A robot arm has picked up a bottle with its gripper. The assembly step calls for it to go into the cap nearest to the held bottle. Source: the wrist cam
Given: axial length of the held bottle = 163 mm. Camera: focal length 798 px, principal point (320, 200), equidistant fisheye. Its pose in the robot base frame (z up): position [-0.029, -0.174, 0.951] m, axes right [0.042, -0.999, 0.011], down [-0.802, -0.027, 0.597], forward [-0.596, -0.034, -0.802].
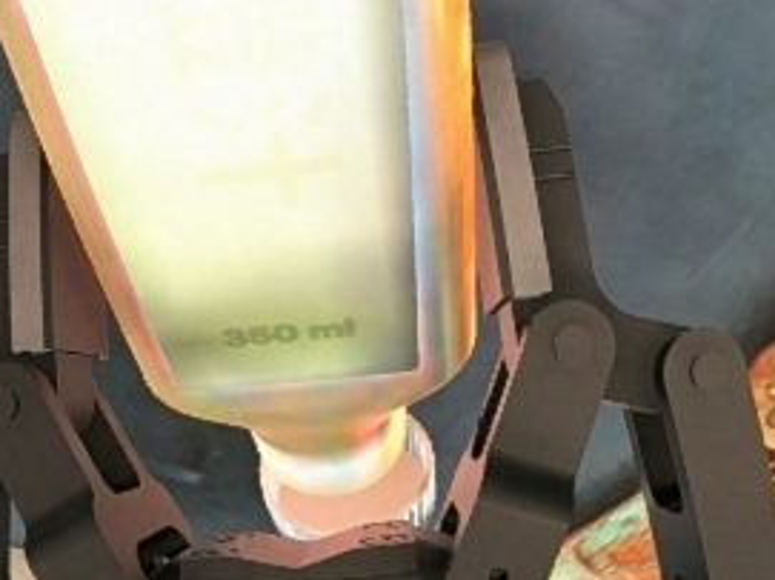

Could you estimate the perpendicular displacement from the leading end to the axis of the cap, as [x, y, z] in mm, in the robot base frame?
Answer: [0.4, -2.1, 3.5]
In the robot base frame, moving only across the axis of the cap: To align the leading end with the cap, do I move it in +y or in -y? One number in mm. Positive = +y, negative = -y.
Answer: -2.1
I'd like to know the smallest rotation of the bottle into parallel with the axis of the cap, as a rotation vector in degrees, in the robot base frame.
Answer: [0, 3, 0]
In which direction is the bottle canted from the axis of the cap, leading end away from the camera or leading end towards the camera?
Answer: Away
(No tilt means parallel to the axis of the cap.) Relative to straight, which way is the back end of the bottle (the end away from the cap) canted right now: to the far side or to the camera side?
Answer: Camera side
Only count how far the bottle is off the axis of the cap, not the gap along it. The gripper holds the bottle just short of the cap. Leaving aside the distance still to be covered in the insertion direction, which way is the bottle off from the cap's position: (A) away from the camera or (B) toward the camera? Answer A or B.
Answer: A
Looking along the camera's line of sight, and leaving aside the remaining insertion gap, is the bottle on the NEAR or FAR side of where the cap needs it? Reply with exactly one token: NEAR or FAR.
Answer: FAR
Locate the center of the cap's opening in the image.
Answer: (345, 462)
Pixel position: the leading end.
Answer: (332, 433)
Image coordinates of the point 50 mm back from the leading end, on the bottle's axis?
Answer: (298, 280)
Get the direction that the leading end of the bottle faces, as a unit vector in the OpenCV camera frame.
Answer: [0.13, 0.76, 0.63]
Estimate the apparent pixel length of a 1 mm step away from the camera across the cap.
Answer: 3.5
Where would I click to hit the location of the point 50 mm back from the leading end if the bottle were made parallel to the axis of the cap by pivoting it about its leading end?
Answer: (298, 271)
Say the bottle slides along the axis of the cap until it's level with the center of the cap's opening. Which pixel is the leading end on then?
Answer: (336, 451)
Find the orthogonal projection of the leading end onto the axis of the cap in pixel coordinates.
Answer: (342, 444)
